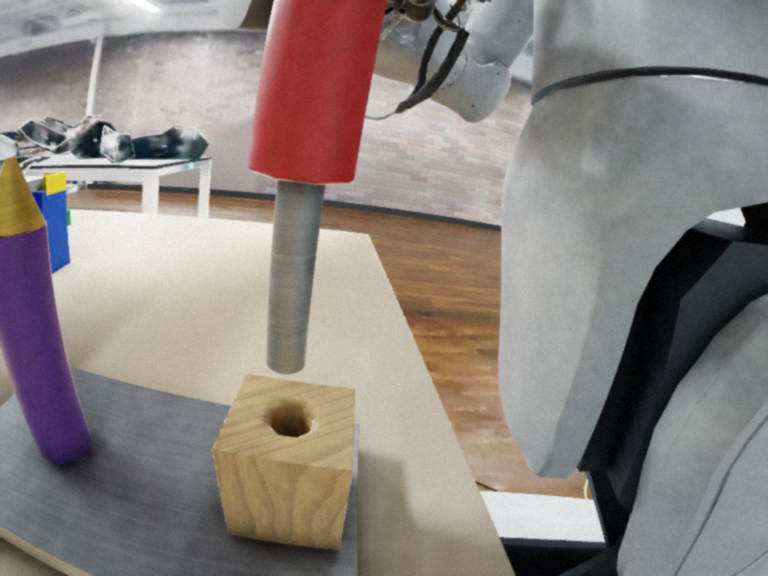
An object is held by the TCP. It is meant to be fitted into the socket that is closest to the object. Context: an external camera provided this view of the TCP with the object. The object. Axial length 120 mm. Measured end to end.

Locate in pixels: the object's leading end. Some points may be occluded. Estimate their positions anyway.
(285, 364)
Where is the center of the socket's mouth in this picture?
(291, 416)
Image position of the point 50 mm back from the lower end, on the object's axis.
(310, 118)
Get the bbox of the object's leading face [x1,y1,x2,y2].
[265, 352, 304, 376]
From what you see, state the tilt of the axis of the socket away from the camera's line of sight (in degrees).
49°
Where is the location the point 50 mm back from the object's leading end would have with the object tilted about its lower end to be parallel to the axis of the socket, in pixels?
(308, 119)
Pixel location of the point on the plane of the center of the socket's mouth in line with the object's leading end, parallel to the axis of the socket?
(283, 416)
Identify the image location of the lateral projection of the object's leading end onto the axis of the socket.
(293, 364)
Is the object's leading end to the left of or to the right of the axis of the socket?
left
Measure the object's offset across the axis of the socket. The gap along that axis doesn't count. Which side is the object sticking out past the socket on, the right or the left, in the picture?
left
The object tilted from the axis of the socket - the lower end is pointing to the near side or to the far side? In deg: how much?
far side, 4°
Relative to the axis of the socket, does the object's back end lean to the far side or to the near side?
near side
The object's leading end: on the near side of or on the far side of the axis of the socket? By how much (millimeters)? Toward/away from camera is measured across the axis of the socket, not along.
0 mm
